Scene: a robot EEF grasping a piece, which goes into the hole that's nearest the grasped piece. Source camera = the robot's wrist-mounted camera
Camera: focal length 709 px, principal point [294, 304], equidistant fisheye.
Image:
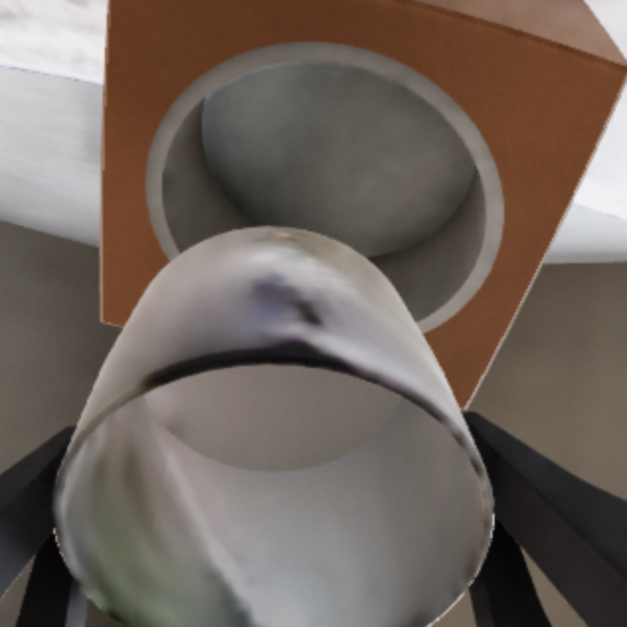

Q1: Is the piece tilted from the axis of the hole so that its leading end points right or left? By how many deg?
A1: left, 8°

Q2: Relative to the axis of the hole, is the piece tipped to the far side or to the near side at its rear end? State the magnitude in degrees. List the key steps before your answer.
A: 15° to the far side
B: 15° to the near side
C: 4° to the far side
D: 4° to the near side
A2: If it were straight, the piece would be seen about 46° from end-on
It's seen about 31° from end-on
Its rear end leans 46 - 31 = 15° to the near side, so its leading end points to the far side
Answer: B

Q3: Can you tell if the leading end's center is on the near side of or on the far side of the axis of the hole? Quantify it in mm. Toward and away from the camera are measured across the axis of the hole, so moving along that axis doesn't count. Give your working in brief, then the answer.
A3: Leading end at [272, 358], hole at [322, 217]
Gap along the axis ≈ 19.8 mm
Pushed straight in, it lands at [288, 296]
Its miss has a component of 84.6 px to the far side
Scale that way ≈ 3.71 px/mm
Offset = 84.6 / 3.71 = 22.8 mm
Answer: far side, 22.8 mm

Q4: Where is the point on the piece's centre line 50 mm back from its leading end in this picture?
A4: [275, 537]

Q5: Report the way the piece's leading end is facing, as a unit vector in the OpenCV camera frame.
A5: [-0.03, -0.45, 0.89]

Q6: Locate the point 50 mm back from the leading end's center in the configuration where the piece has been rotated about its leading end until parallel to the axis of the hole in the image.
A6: [217, 578]

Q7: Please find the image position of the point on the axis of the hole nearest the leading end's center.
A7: [308, 277]

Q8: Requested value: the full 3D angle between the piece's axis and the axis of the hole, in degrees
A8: 18°
